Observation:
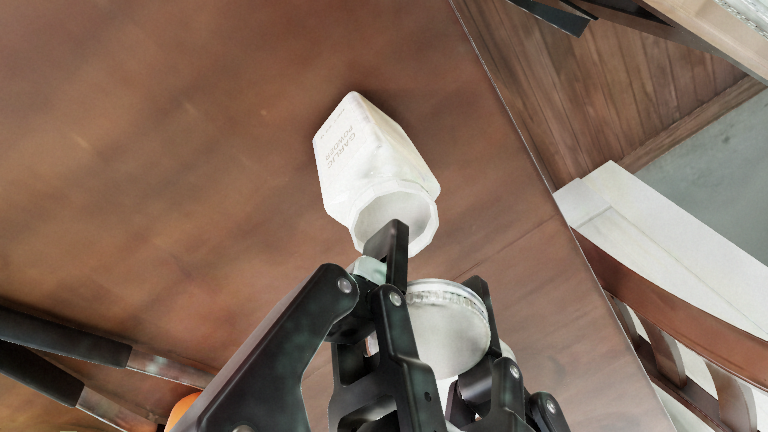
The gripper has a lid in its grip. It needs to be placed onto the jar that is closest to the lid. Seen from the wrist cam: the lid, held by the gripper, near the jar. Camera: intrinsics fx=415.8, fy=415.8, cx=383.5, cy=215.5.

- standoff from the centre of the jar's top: 39.4 mm
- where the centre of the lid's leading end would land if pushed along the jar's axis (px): [400, 255]
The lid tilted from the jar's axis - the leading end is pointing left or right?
right
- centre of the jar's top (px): [395, 227]
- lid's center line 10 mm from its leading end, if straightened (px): [434, 345]
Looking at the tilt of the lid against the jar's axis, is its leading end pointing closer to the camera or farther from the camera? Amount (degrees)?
farther, 6°
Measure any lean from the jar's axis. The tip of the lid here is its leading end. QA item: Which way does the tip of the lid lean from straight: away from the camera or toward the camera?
The tip leans 6° away from the camera.
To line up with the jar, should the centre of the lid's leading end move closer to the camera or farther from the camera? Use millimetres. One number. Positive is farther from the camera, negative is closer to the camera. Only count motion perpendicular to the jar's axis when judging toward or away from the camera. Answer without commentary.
-15.8
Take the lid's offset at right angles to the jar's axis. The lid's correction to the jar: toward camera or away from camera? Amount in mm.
Toward camera, 15.8 mm.
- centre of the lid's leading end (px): [426, 323]
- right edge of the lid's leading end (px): [486, 308]
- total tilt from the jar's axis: 12°
